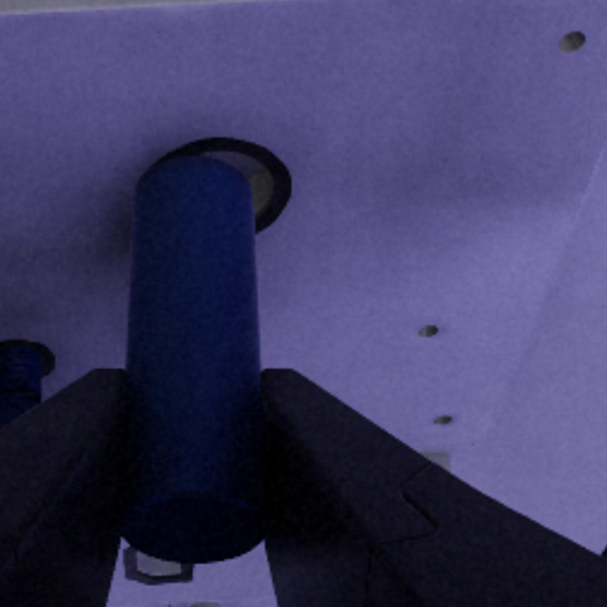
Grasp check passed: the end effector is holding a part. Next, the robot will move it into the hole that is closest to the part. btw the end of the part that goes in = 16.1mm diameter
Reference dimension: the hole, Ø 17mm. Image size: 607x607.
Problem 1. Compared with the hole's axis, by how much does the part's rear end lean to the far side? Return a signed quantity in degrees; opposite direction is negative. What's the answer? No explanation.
-1
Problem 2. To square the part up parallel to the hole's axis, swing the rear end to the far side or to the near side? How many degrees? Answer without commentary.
Far side, 1°
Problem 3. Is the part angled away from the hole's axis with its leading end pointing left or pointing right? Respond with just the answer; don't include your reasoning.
Right
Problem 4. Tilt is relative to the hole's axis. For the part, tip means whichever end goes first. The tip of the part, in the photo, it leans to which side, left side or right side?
right
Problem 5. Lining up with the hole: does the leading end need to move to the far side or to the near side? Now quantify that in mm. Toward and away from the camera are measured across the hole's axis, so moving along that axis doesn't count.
Far side, 5.4 mm
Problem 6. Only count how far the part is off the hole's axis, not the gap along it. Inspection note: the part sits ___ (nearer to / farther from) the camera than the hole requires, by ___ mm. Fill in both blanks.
Nearer to, 5.4 mm
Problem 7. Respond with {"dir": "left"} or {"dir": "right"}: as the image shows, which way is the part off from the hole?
{"dir": "left"}
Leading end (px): (193, 195)
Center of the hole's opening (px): (213, 194)
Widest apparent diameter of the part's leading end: 119 px
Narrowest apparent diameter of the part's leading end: 82 px
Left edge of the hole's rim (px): (153, 202)
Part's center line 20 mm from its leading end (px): (192, 313)
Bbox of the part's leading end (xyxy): [134, 152, 253, 235]
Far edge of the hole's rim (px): (218, 234)
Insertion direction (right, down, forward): [-0.08, -0.77, 0.63]
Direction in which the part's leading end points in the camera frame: [0.02, -0.76, 0.65]
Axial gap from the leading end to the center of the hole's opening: 4.7 mm
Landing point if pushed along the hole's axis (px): (190, 170)
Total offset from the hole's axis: 6.1 mm
